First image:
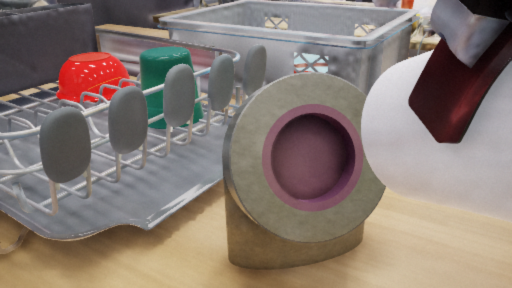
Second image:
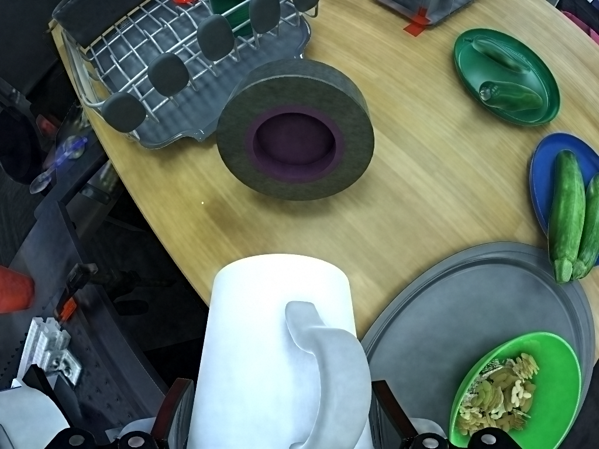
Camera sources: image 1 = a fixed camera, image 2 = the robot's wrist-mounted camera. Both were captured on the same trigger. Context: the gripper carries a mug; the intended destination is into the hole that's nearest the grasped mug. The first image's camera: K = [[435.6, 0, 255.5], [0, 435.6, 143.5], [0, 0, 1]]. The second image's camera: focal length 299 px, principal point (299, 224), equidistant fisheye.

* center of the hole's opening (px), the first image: (314, 157)
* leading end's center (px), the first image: (422, 129)
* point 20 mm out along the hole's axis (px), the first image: (324, 158)
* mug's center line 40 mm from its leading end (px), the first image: (496, 123)
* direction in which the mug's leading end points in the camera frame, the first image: [-0.31, 0.02, 0.95]
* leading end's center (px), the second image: (281, 289)
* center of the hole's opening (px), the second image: (294, 148)
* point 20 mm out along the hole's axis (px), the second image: (292, 164)
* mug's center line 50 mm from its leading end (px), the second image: (281, 396)
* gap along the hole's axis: 127.3 mm
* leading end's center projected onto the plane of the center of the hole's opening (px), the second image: (298, 130)
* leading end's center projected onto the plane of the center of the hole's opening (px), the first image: (318, 134)
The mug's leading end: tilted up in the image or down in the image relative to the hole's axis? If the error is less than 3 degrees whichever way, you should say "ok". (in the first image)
ok
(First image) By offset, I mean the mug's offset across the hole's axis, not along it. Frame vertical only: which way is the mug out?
Toward the top
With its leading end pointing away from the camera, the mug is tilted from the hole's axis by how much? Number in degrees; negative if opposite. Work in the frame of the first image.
-5
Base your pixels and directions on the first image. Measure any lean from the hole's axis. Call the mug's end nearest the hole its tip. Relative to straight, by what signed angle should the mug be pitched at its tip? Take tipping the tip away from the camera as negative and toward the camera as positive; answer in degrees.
-5°
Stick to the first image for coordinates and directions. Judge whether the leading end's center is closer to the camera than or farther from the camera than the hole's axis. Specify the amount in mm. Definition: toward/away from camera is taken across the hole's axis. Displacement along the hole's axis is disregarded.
farther, 2.6 mm
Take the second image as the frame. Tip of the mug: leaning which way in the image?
Left
